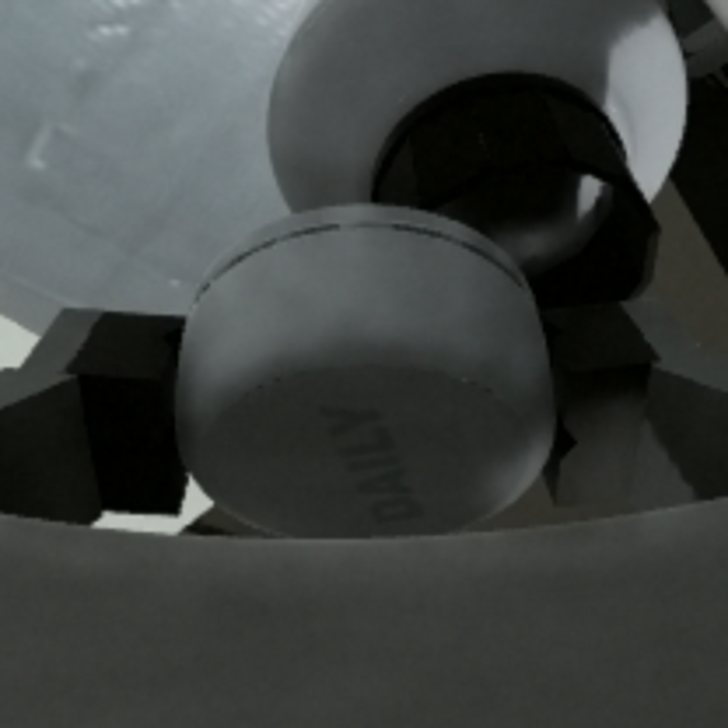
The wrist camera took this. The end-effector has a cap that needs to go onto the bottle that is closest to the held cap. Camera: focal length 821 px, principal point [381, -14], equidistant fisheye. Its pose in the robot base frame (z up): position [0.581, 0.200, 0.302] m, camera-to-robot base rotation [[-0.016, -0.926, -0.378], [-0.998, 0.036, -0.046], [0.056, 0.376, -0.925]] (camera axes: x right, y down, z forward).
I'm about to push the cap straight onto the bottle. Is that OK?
No. Move the cap 20.2 mm to the right. Then push it straight on.

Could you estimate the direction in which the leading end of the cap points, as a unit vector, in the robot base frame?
[-0.01, -0.02, -1.00]

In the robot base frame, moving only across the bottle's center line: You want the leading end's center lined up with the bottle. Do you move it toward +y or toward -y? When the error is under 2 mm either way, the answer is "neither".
-y

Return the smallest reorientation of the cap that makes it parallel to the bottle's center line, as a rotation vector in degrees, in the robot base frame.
[1, -1, 0]
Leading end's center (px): [362, 337]
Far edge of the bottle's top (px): [533, 363]
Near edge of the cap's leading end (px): [327, 203]
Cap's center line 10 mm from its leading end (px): [364, 403]
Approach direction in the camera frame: [-0.06, -0.38, 0.92]
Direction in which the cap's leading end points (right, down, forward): [-0.04, -0.37, 0.93]

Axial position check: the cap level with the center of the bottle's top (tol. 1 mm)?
No
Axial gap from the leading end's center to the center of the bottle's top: 5.9 mm
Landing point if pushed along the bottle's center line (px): [360, 303]
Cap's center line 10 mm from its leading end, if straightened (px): [366, 403]
